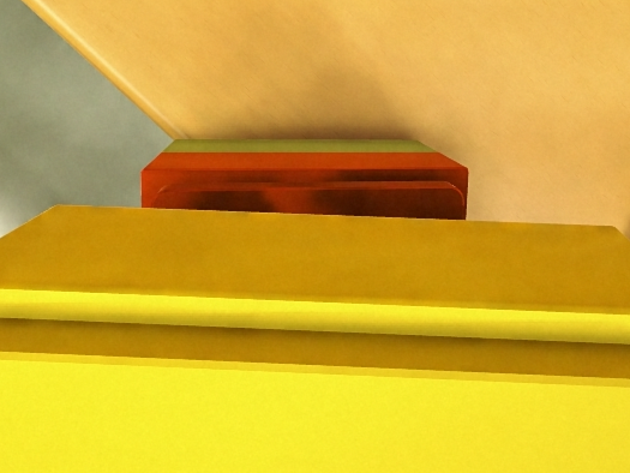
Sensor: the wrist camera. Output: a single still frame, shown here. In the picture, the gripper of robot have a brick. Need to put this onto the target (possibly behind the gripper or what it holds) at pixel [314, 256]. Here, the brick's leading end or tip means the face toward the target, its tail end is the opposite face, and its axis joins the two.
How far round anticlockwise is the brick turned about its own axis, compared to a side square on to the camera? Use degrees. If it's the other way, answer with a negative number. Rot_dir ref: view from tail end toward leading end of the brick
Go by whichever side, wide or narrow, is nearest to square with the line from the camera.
+6.7
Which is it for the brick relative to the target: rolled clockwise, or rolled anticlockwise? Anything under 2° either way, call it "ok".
ok
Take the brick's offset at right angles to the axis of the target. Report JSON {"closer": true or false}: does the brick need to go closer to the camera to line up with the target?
{"closer": false}
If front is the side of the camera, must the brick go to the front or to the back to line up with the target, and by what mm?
To the back, 4 mm.
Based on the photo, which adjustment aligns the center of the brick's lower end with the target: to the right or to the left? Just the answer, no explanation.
Right
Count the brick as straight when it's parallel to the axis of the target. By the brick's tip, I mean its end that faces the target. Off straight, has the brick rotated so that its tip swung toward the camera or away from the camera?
Toward the camera
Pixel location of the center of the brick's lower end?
(330, 339)
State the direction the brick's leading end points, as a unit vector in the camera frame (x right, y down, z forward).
[0.03, -0.20, 0.98]
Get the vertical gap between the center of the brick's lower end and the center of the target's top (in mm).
38 mm
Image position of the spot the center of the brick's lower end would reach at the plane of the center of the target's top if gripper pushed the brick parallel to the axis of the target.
(306, 236)
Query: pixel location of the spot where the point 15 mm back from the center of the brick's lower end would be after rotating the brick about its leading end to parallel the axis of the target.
(349, 422)
